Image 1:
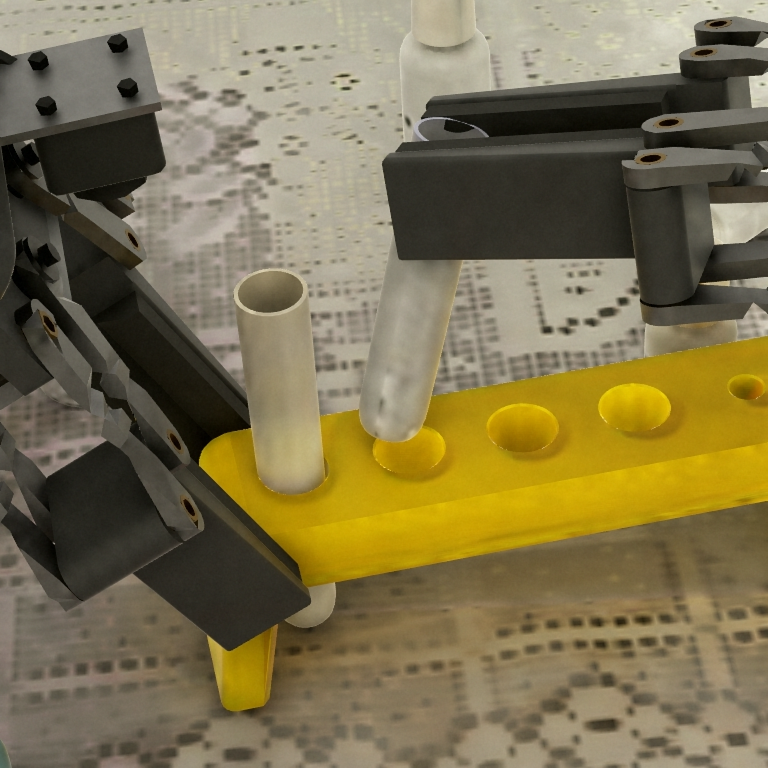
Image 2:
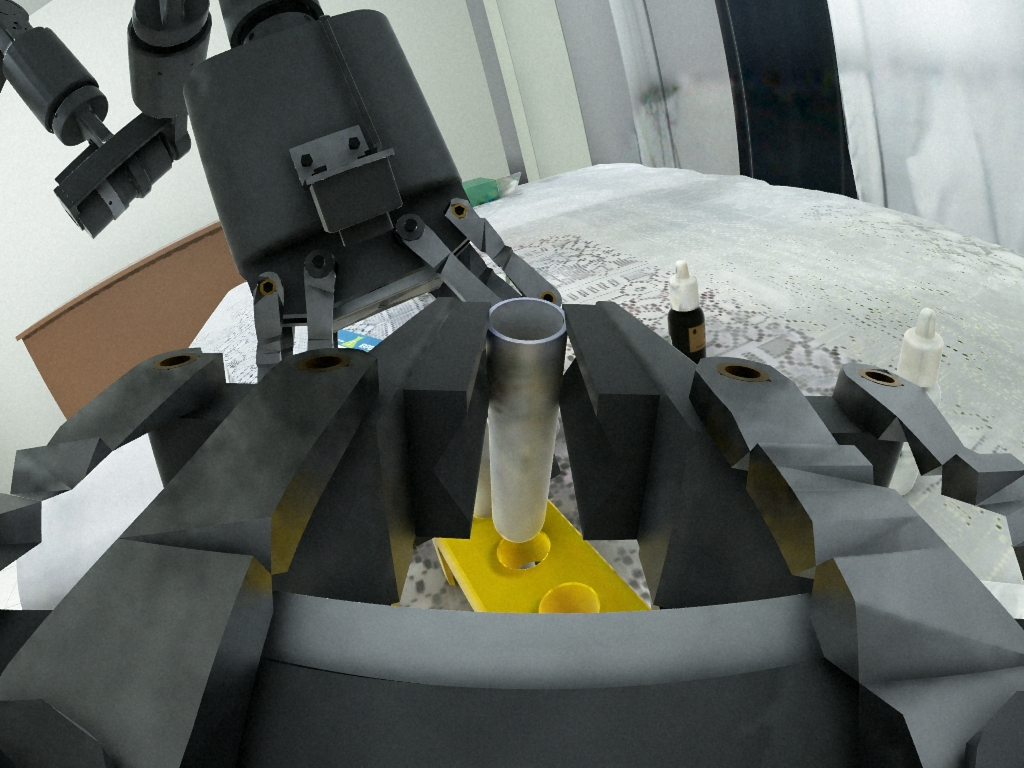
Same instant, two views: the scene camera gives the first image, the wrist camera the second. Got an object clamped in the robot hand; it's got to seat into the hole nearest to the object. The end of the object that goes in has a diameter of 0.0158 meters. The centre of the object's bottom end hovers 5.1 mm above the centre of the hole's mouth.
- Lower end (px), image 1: (388, 430)
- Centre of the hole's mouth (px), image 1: (409, 448)
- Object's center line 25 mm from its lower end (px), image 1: (408, 337)
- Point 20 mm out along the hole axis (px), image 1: (405, 383)
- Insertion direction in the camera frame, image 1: [0.05, 0.75, 0.66]
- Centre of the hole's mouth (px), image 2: (523, 548)
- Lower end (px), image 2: (518, 526)
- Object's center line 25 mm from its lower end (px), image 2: (520, 477)
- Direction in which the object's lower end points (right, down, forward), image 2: [-0.02, 0.75, 0.66]
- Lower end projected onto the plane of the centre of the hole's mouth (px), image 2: (521, 537)
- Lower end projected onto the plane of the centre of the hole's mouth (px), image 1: (389, 446)
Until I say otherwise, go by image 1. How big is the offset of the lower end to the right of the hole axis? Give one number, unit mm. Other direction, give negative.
-4.6
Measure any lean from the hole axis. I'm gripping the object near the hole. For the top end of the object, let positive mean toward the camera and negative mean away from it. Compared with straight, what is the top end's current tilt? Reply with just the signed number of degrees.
-11
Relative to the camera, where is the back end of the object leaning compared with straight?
Away from the camera
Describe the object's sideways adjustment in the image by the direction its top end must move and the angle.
Left, 13°
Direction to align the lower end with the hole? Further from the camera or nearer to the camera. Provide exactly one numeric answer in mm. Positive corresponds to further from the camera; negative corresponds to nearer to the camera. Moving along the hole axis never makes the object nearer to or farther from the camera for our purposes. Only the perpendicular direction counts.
-0.9
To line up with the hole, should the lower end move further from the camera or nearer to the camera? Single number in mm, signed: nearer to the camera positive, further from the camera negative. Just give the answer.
0.9
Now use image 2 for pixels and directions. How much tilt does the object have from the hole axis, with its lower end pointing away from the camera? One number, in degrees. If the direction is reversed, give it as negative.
13
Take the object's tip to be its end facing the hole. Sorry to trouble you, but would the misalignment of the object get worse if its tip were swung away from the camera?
Yes
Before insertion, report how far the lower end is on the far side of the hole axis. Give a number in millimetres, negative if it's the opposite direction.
4.7
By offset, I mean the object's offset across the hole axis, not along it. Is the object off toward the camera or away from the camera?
away from the camera
